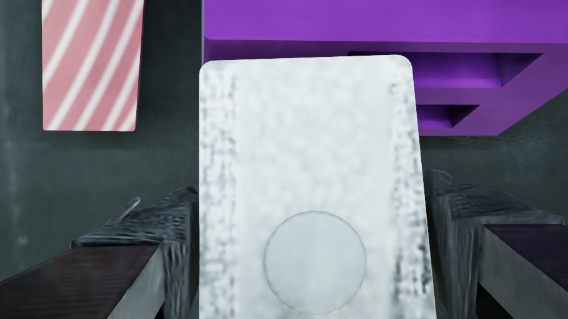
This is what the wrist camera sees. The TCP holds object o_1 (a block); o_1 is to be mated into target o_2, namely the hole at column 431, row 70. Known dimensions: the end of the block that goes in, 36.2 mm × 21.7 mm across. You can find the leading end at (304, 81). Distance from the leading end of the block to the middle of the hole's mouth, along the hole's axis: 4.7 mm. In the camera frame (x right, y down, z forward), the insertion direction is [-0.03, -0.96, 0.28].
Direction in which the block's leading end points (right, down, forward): [-0.03, -0.93, 0.36]
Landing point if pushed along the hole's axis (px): (303, 57)
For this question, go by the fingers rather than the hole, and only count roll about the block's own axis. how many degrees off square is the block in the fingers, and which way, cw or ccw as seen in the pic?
1.5° ccw
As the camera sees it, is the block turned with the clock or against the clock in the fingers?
against
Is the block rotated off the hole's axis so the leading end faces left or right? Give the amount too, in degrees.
Left, 0.7°
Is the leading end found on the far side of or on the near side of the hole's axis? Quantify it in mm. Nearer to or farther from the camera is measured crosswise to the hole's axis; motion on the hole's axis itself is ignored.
Near side, 13 mm
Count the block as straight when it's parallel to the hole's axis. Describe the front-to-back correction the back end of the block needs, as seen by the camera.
Leaning away from the camera
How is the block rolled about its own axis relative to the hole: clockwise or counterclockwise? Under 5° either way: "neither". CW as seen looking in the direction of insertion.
Counterclockwise
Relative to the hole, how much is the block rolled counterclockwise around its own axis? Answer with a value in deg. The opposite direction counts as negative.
6.6
